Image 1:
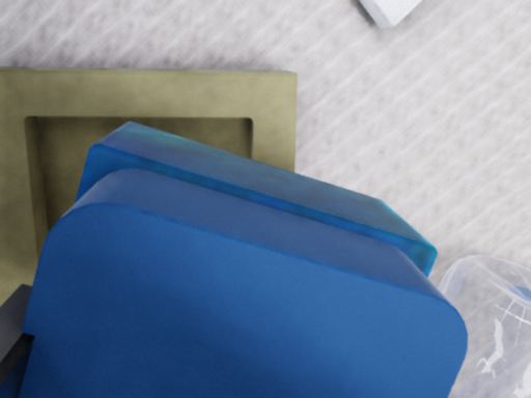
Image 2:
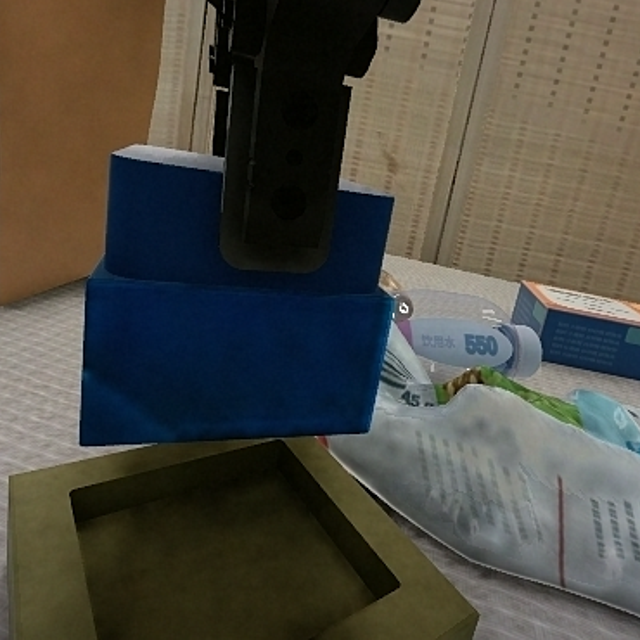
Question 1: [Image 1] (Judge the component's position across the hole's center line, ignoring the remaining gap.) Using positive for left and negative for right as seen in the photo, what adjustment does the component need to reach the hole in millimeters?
+23.6 mm

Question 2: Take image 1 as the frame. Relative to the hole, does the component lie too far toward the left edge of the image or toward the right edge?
It lies too far toward the right edge.

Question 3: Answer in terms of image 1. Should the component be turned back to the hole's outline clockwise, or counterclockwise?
counterclockwise

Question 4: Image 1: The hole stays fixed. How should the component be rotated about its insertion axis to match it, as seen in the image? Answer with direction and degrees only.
counterclockwise 18 degrees

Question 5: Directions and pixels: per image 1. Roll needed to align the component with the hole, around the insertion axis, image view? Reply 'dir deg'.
ccw 18
